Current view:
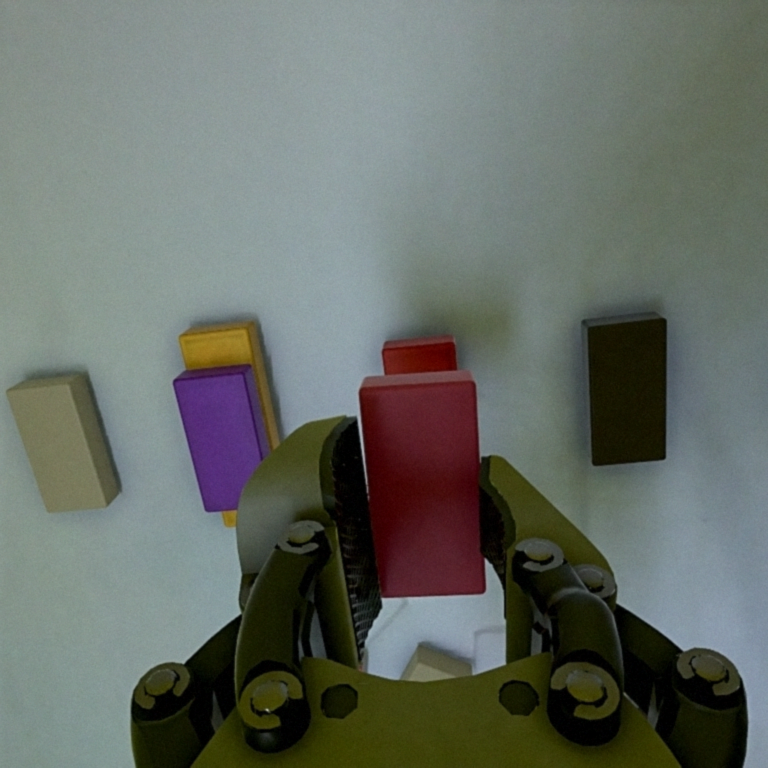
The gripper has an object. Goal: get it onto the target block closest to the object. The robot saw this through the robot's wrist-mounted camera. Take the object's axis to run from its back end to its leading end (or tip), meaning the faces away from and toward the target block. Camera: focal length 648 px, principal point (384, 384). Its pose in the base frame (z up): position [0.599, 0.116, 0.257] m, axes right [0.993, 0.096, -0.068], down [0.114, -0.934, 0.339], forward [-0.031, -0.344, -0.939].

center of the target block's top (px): (425, 416)
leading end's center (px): (424, 476)
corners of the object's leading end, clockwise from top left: (362, 375), (472, 368), (482, 570), (381, 574)
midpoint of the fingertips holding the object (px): (423, 473)
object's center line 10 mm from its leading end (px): (424, 491)
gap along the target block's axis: 84 mm
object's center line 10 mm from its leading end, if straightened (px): (424, 494)
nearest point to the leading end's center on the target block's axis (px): (423, 528)
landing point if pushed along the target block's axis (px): (426, 377)
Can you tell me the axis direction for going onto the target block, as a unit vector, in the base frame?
[0.00, 0.00, -1.00]
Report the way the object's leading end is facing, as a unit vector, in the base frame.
[0.00, -0.08, -1.00]
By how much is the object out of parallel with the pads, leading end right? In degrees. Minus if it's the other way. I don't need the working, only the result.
0
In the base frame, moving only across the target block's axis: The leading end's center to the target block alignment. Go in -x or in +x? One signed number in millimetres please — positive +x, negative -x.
2
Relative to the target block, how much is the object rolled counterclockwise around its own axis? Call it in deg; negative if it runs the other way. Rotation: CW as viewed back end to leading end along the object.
-2
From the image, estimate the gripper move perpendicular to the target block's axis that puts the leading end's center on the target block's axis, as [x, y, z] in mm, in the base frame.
[1.6, -16.7, 0.0]
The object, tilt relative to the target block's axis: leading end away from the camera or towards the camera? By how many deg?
away, 5°
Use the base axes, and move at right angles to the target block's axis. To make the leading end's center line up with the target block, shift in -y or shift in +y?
-y
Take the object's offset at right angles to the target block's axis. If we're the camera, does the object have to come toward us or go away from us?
away from us
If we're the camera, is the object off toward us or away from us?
toward us
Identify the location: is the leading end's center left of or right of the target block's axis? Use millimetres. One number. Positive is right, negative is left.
0
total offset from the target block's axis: 17 mm
